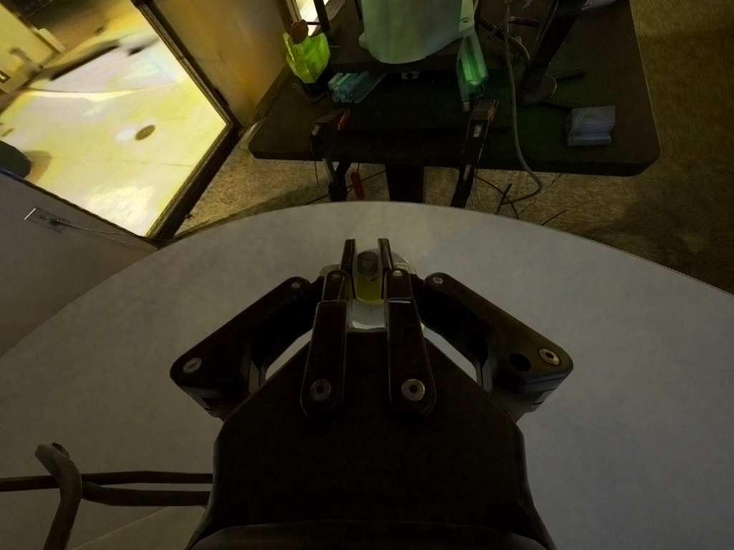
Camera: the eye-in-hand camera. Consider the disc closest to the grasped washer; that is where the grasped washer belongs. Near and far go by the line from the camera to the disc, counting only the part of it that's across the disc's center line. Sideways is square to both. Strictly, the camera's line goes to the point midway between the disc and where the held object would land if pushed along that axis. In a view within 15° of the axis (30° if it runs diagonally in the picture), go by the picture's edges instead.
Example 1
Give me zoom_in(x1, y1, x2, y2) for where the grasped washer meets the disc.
zoom_in(310, 200, 420, 310)
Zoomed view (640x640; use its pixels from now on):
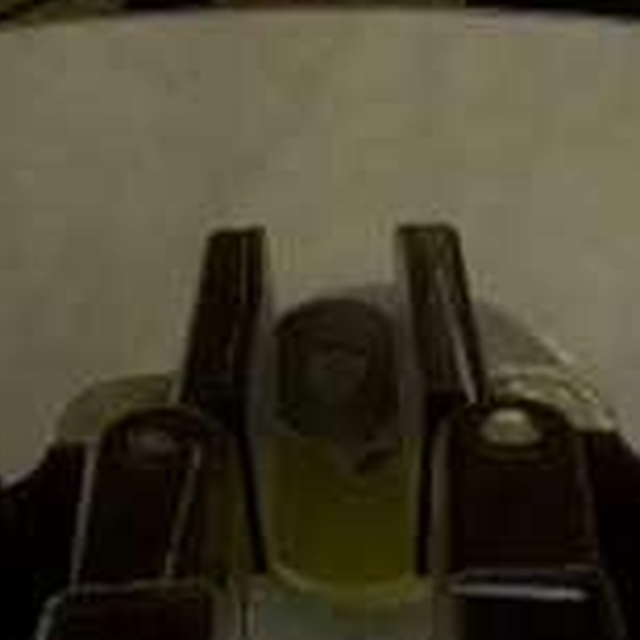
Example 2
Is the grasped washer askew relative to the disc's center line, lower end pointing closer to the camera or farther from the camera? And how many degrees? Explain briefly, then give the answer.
Lower end at [336, 375]
10 mm back along its center line: [334, 341]
If it were straight, that would be at [318, 337]
The difference has a component of 9.9 px closer to the camera
At about 7.53 px/mm, that's 9.9 / 7.53 = 1.3 mm
Its upper end leans asin(1.3 / 10) = 7° that way, so its lower end points farther from the camera
Final answer: 7° farther
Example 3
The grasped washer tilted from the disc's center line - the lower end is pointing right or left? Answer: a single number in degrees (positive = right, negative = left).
-9
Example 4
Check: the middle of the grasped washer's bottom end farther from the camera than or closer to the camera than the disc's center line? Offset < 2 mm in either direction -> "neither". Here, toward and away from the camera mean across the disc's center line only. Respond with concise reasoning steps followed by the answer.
Lower end at [336, 375], disc at [362, 444]
Gap along the axis ≈ 7.2 mm
Pushed straight on, it lands at [347, 399]
Its miss has a component of 46.7 px farther from the camera
Scale that way ≈ 7.11 px/mm
Offset = 46.7 / 7.11 = 6.6 mm
Final answer: farther
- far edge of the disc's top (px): [309, 331]
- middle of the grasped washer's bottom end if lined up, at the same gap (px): [351, 421]
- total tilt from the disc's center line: 11°
